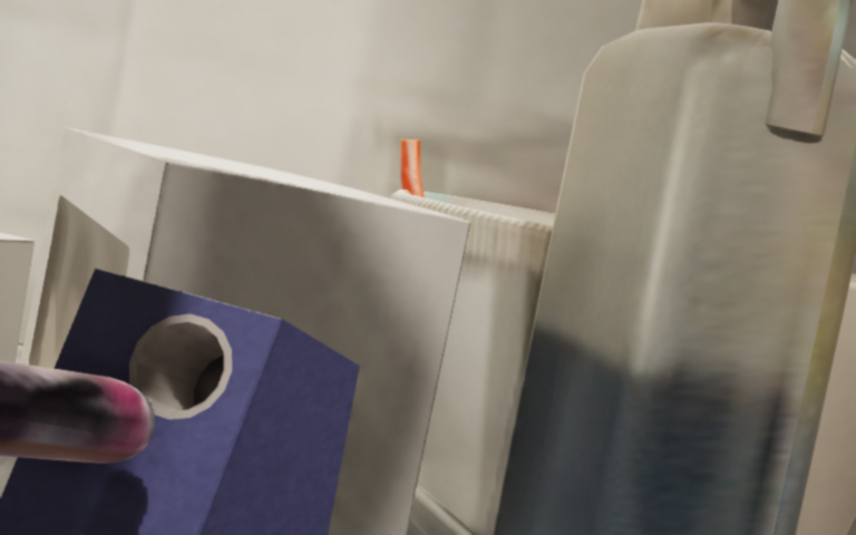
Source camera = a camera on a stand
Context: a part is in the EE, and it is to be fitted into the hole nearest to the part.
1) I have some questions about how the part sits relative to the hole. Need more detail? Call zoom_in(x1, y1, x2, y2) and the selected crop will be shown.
zoom_in(0, 195, 340, 535)
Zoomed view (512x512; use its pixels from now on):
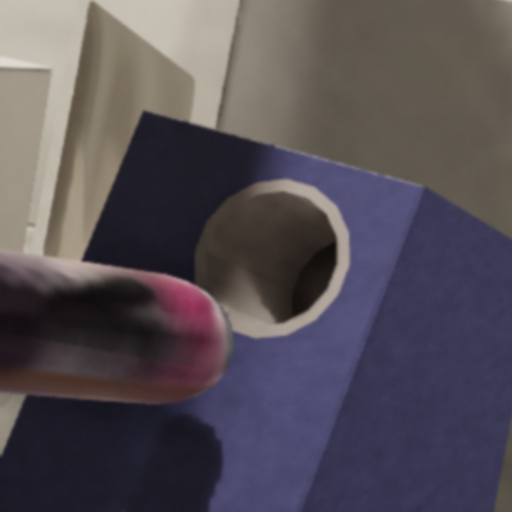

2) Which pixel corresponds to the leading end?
(187, 342)

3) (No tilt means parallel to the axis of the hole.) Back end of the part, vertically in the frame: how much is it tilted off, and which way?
10°, down

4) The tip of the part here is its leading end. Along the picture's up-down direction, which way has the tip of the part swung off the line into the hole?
Upward

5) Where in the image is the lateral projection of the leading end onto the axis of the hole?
(213, 229)

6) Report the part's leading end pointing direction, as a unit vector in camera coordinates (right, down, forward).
[0.45, 0.16, 0.88]

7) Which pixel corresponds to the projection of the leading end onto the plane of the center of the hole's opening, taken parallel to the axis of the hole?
(246, 366)
